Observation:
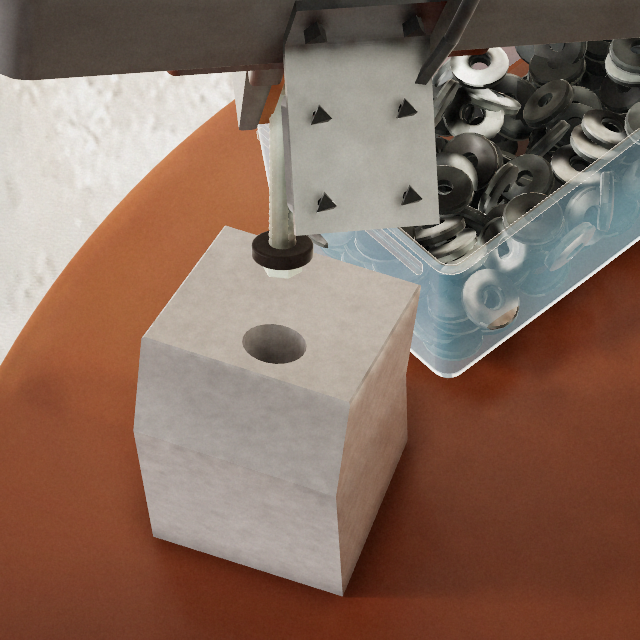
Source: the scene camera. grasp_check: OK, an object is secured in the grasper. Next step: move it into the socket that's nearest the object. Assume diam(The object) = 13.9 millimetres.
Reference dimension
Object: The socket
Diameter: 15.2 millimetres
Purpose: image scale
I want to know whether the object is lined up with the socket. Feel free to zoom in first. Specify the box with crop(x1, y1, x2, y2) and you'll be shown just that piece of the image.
crop(90, 80, 480, 470)
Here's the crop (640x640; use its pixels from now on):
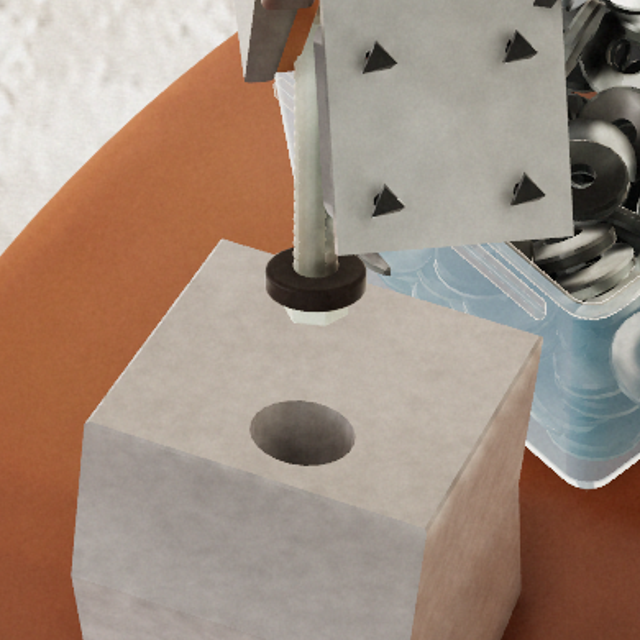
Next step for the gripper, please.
Swing the object's back end 6° right and 6° toward the camera, pivoting on its leading end. Shift the object 8.2 mm away from the camera. Then push it straight in.
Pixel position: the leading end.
(315, 311)
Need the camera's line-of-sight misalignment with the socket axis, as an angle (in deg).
53°
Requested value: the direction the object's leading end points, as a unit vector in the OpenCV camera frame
[-0.01, 0.86, 0.51]
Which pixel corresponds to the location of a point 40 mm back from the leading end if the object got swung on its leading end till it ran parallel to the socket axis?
(346, 66)
